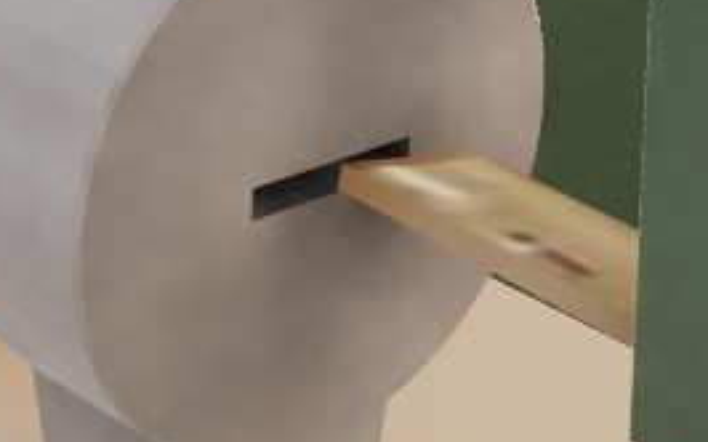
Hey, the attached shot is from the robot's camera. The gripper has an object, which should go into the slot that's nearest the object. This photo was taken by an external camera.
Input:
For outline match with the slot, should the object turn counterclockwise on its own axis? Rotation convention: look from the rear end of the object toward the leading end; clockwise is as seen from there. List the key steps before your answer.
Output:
Across its leading end, its midline runs from x=402, y=180 to x=408, y=155
Matched to the slot, that would run from x=404, y=179 to x=406, y=155
So it's rolled about 12° clockwise
So: Yes
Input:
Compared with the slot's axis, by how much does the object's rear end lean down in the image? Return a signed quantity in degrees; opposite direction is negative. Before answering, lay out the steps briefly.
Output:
Leading end at x=405, y=167
20 mm back along its center line: x=555, y=243
If it were straight, that would be at x=558, y=241
The difference has a component of 3.5 px down in the image
At about 11.06 px/mm, that's 3.5 / 11.06 = 0.3 mm
Its rear end leans asin(0.3 / 20) = 1° that way, so its leading end points up in the image
So: 1
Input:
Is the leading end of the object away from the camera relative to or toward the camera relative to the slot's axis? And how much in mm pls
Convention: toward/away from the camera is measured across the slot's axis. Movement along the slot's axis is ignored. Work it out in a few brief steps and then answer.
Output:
Leading end at x=405, y=167, slot at x=332, y=177
Gap along the axis ≈ 5.4 mm
Pushed straight in, it lands at x=366, y=149
Its miss has a component of 17.7 px away from the camera
Scale that way ≈ 6.93 px/mm
Offset = 17.7 / 6.93 = 2.6 mm
So: 2.6 mm away
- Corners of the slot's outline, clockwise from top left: x=252, y=188, x=409, y=135, x=408, y=167, x=251, y=221
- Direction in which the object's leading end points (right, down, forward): [-0.74, -0.35, 0.57]
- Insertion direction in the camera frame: [-0.76, -0.34, 0.55]
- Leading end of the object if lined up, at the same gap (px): x=371, y=196
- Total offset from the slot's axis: 4.6 mm
